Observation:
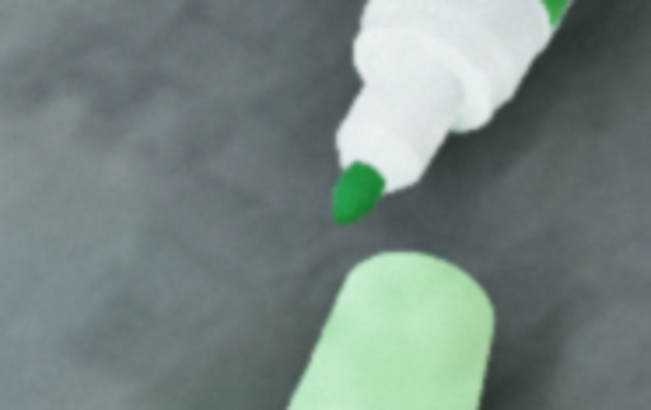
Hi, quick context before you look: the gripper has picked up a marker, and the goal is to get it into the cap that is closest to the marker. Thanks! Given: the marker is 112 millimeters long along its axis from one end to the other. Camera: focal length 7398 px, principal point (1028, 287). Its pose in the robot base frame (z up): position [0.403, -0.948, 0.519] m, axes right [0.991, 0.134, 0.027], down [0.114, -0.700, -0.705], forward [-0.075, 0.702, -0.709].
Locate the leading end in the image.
(340, 221)
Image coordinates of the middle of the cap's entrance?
(418, 307)
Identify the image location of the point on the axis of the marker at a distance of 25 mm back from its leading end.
(447, 36)
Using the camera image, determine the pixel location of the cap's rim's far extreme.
(403, 353)
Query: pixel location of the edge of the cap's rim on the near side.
(433, 261)
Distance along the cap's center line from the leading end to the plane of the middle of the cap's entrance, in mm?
7 mm
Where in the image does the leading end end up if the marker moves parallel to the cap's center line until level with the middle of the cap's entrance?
(324, 270)
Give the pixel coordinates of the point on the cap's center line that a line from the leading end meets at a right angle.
(433, 258)
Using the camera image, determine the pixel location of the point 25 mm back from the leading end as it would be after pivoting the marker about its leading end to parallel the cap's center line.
(397, 49)
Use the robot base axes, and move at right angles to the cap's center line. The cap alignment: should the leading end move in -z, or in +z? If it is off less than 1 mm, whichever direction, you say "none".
-z
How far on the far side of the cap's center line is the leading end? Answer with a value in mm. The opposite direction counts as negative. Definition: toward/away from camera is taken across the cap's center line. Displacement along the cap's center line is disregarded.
-1
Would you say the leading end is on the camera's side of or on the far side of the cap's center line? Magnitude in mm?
Camera's side, 1 mm
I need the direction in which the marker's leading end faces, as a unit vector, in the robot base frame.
[-0.25, -0.96, -0.14]
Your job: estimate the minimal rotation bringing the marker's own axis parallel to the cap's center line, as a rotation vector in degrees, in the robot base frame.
[-8, 0, 13]
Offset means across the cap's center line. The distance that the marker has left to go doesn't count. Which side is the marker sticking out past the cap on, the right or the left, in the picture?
left
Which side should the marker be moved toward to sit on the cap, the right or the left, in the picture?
right
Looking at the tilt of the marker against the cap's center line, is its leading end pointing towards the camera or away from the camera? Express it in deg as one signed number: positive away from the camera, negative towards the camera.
11
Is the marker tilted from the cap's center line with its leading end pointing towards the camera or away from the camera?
Away
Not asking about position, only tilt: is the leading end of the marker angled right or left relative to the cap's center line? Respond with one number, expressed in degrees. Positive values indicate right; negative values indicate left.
-10
